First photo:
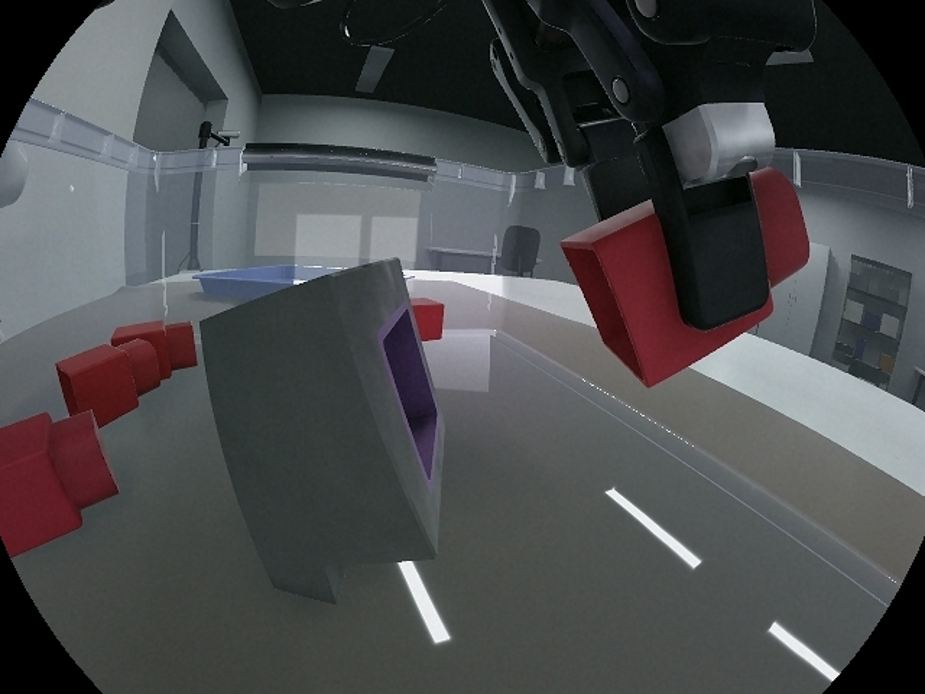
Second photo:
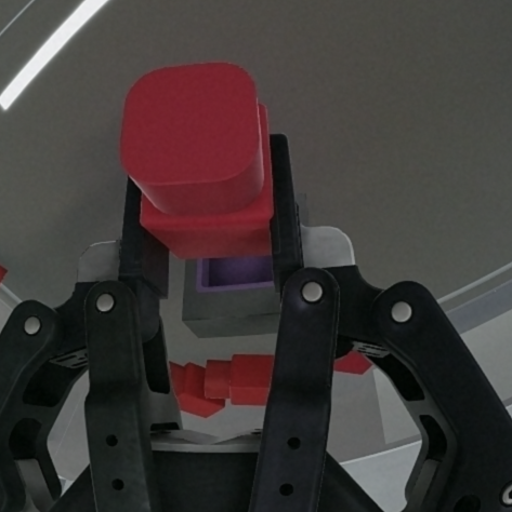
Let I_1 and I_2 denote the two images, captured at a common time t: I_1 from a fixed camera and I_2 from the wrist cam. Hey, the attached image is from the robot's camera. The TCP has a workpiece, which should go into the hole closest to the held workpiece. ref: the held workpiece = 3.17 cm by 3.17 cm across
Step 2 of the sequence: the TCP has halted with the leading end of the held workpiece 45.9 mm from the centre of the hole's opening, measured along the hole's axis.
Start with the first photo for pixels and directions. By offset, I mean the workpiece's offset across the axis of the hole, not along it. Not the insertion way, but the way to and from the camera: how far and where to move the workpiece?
6.6 mm farther from the camera
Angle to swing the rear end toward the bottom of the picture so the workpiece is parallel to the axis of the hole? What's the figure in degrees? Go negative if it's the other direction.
13
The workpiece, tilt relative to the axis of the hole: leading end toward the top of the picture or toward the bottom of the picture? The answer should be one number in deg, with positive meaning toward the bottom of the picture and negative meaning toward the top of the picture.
13
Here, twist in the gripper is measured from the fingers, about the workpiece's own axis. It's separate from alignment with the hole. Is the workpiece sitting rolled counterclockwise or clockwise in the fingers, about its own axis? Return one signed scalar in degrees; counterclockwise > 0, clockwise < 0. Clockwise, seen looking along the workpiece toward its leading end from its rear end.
-2
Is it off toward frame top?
Yes
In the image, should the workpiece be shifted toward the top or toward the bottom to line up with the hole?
Toward the bottom
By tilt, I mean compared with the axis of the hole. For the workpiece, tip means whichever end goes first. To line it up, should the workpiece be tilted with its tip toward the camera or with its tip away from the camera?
Tilt it 10° with its tip toward the camera.
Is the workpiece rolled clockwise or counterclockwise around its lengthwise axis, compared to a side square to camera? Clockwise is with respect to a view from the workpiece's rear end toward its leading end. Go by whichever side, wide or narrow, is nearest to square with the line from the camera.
counterclockwise
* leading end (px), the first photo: (600, 306)
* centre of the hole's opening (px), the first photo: (416, 386)
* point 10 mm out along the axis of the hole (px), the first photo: (456, 378)
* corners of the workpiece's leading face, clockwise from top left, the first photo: (558, 241), (592, 243), (649, 391), (603, 345)
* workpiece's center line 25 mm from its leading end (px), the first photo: (686, 262)
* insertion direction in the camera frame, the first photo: [-0.97, 0.22, 0.06]
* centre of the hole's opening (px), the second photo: (240, 249)
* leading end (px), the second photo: (224, 210)
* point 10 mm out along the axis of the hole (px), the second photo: (235, 237)
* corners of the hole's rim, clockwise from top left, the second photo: (203, 221), (275, 212), (281, 280), (201, 287)
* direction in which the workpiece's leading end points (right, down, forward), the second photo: [0.16, 0.43, 0.89]
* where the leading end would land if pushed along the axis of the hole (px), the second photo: (248, 270)
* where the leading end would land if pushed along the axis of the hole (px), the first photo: (402, 350)
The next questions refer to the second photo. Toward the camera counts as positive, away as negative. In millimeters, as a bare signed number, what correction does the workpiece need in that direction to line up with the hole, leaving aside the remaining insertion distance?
-11.0
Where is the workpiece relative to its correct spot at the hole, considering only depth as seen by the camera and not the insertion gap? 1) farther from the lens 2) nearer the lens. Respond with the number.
2
